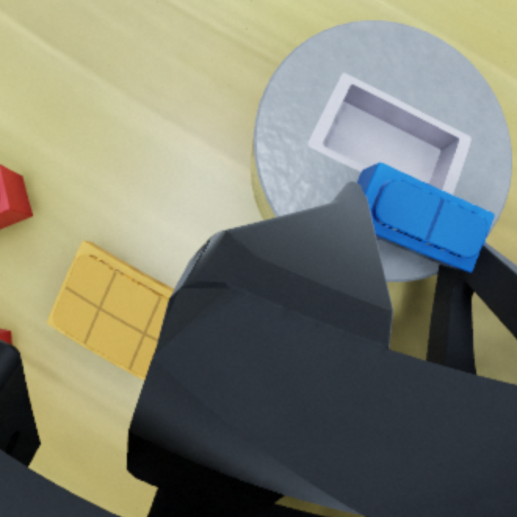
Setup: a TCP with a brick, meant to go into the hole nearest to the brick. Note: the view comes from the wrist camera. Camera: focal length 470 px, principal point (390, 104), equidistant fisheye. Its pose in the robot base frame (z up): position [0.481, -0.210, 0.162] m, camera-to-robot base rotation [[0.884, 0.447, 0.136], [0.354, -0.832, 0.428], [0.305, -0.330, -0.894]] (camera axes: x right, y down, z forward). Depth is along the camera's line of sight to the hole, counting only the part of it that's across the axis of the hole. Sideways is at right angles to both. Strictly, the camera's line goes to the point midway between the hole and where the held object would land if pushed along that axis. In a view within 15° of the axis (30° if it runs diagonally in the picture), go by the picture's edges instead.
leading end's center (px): (404, 218)
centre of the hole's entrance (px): (394, 141)
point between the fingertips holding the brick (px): (402, 227)
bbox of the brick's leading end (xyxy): [339, 168, 464, 266]
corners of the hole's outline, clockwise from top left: (351, 83), (460, 138), (438, 200), (321, 145)
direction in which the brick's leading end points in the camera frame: [-0.25, 0.22, 0.94]
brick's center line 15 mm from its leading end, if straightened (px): (425, 211)
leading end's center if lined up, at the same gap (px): (399, 138)

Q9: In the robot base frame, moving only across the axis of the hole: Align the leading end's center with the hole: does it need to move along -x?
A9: yes

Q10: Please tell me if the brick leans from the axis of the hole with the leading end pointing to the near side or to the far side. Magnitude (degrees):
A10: 6.3 deg to the far side

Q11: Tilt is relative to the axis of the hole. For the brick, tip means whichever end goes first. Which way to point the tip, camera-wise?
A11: Toward the camera.

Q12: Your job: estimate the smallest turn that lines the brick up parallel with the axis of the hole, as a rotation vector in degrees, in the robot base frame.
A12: [-8, 0, 0]

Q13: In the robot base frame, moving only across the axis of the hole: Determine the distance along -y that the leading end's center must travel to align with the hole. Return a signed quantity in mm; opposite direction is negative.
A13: -20.3

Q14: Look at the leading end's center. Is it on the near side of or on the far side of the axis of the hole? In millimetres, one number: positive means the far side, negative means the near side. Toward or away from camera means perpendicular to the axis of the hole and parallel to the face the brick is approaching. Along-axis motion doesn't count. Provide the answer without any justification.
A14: -10.5

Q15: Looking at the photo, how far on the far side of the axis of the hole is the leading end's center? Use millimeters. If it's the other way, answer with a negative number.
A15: -10.5

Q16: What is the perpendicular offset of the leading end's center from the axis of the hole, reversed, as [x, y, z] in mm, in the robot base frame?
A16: [-9.6, 20.3, 0.0]

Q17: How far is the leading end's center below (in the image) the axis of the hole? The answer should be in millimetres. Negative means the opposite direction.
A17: 19.9

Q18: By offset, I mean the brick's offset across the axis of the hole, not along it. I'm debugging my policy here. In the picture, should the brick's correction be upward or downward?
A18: Upward
